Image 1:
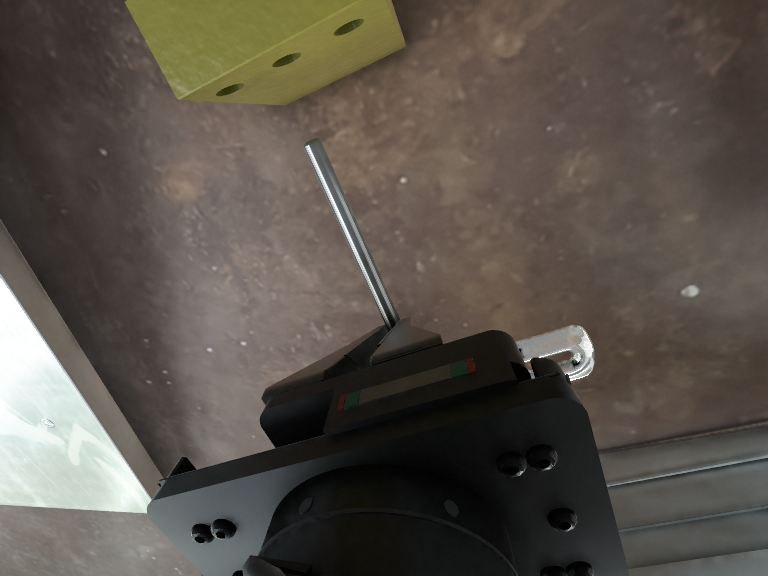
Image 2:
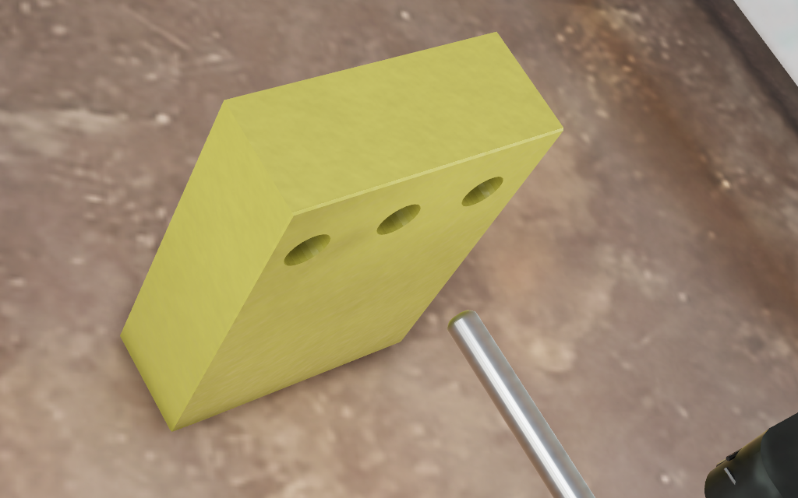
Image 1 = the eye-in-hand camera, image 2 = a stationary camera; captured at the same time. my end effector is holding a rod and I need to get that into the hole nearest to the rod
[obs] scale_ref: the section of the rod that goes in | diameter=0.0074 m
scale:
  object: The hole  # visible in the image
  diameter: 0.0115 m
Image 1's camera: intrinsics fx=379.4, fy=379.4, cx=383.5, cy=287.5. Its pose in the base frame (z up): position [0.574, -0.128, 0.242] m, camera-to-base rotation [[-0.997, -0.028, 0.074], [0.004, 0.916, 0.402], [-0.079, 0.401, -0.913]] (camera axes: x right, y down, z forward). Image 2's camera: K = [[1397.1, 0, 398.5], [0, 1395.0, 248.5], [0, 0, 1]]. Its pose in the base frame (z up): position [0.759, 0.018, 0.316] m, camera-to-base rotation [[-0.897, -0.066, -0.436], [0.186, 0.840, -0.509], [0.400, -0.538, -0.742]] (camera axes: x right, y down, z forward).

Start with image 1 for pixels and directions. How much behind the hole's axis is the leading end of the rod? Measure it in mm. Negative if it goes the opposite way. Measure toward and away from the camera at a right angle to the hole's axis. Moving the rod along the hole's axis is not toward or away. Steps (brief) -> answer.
Image 1: leading end at (310, 140), hole at (286, 60)
Image 2: leading end at (458, 317), hole at (398, 219)
Let g be the gap along the axis, d the offset away from image 1's camera, and s the offset to the right in image 1
s ≈ -3.8 mm
In image 1 it looks 26.7 mm out along the axis: 0.97 g + 0.22 d = 26.7
In image 2 it looks -0.3 mm across the axis (right is positive): -0.8 d + 0.6 s = -0.3
Solving: g = 28.1 mm, d = -2.5 mm
Answer: -2.5

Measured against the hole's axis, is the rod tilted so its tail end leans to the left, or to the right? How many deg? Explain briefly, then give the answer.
Leading end at (310, 140)
50 mm back along its center line: (362, 255)
If it were straight, that would be at (361, 256)
The difference has a component of 1.5 px to the right
At about 2.33 px/mm, that's 1.5 / 2.33 = 0.6 mm
Its tail end leans asin(0.6 / 50) = 1° that way, so its leading end points to the left
Answer: Right, 1 deg
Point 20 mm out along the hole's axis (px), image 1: (310, 115)
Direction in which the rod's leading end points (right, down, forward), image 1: [-0.38, -0.86, -0.35]
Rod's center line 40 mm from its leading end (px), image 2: (559, 474)
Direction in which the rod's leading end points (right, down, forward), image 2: [-0.51, -0.81, 0.30]
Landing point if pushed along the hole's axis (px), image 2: (394, 214)
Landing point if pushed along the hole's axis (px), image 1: (276, 62)

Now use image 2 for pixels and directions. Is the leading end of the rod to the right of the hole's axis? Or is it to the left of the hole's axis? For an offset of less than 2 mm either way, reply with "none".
none
